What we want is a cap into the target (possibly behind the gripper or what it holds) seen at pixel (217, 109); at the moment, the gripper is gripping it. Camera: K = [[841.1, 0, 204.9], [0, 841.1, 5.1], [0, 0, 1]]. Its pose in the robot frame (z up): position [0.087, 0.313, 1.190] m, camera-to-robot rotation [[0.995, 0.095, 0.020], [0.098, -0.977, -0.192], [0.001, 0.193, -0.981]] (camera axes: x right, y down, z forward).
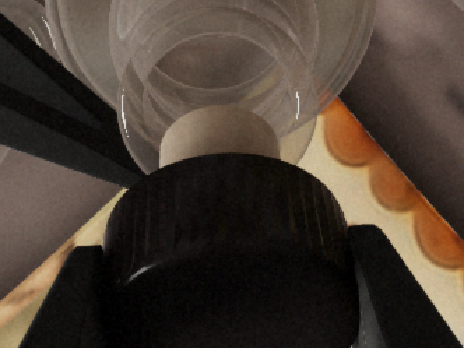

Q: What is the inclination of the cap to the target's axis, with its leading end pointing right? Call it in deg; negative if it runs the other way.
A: -1
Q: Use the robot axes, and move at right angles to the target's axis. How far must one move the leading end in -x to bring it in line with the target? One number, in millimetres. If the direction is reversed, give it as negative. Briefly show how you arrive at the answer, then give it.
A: Move right ≈ 0.1 mm, along [0.99, 0.15, 0.00]
Move away from the camera ≈ 0.1 mm, along [0.15, -0.99, 0.00]
x: 0.1 × 0.99 + 0.1 × 0.15 = 0.1 mm
So: -0.1
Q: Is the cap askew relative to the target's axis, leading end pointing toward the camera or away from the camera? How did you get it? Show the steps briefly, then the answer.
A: If it were straight, the cap would be seen about 21° from end-on
It's seen about 45° from end-on
Its tail end leans 45 - 21 = 24° away from the camera, so its leading end points toward the camera
So: toward
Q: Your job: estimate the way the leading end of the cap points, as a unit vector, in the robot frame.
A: [-0.08, 0.40, -0.91]
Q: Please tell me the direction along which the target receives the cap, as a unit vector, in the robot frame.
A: [0.00, 0.00, -1.00]
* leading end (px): (218, 144)
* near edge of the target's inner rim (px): (214, 34)
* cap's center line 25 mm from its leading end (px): (230, 311)
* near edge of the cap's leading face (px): (217, 100)
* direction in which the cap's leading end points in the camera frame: [-0.04, -0.58, 0.82]
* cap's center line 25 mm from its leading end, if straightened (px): (223, 232)
